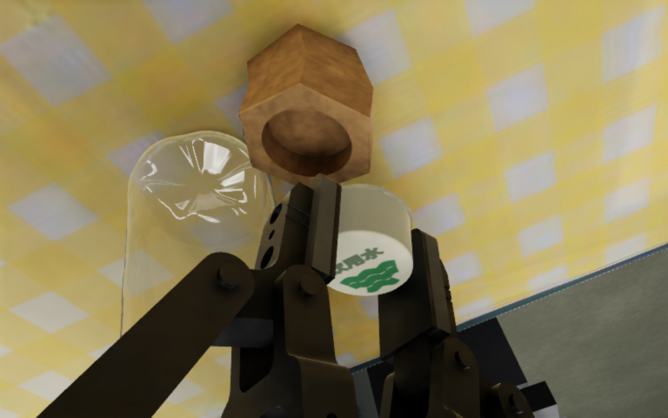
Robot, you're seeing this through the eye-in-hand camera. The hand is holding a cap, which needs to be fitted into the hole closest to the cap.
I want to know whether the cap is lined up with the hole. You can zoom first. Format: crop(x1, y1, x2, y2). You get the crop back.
crop(200, 8, 610, 418)
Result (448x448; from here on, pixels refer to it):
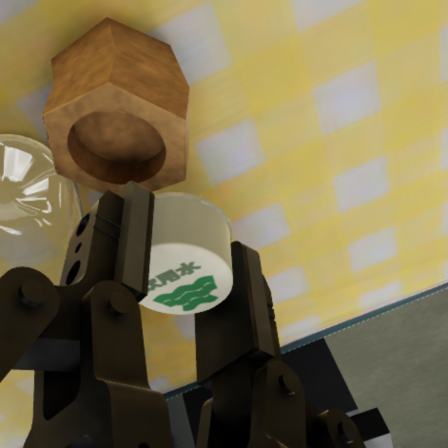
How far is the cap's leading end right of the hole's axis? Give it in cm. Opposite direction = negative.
+2.2
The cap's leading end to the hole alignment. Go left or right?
left
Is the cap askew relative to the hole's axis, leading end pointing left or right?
left
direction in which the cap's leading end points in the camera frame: [0.08, -0.72, 0.69]
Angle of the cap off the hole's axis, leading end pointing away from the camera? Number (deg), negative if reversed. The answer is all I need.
+4
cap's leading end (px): (176, 231)
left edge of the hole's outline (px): (67, 141)
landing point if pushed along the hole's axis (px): (185, 157)
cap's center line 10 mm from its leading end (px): (175, 258)
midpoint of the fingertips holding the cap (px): (175, 250)
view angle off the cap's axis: 47 degrees
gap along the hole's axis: 3.1 cm
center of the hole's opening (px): (116, 149)
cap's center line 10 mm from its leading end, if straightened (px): (173, 259)
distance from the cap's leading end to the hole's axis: 2.2 cm
